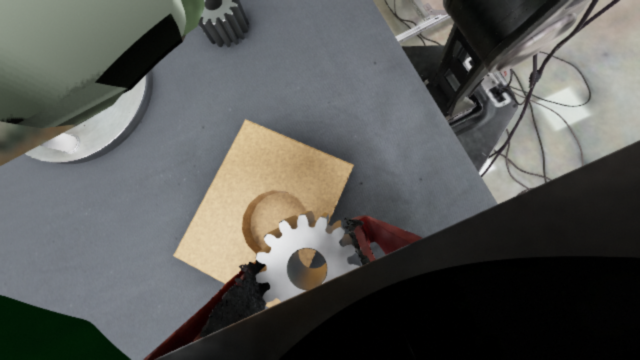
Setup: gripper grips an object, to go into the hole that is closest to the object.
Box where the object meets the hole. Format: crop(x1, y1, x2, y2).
crop(170, 80, 450, 360)
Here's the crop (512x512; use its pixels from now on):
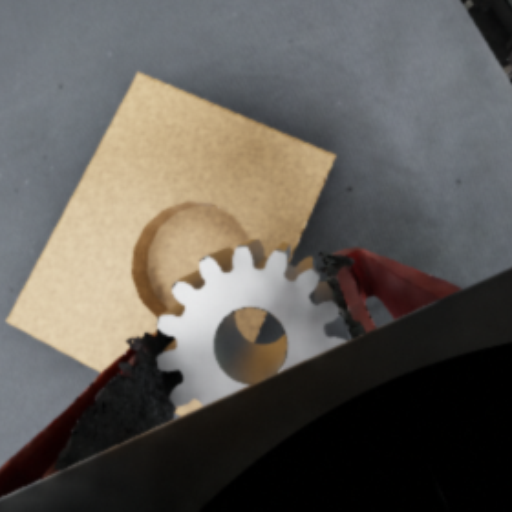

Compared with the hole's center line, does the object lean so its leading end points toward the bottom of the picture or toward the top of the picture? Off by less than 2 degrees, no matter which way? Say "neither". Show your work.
Leading end at (262, 315)
20 mm back along its center line: (253, 337)
If it were straight, that would be at (254, 331)
The difference has a component of 6.9 px toward the bottom of the picture
At about 4.65 px/mm, that's 6.9 / 4.65 = 1.5 mm
Its rear end leans asin(1.5 / 20) = 4° that way, so its leading end points toward the top of the picture
Answer: Up

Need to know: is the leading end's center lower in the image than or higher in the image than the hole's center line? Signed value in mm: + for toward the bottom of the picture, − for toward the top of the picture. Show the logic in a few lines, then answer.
Leading end at (262, 315), hole at (192, 263)
Gap along the axis ≈ 32.1 mm
Pushed straight in, it lands at (270, 299)
Its miss has a component of 36.4 px toward the bottom of the picture
Scale that way ≈ 2.82 px/mm
Offset = 36.4 / 2.82 = 12.9 mm
Answer: 12.9
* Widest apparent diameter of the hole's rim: 127 px
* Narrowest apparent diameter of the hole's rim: 120 px
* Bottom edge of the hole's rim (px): (189, 328)
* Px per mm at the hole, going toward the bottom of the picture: 2.8
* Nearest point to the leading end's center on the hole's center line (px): (161, 267)
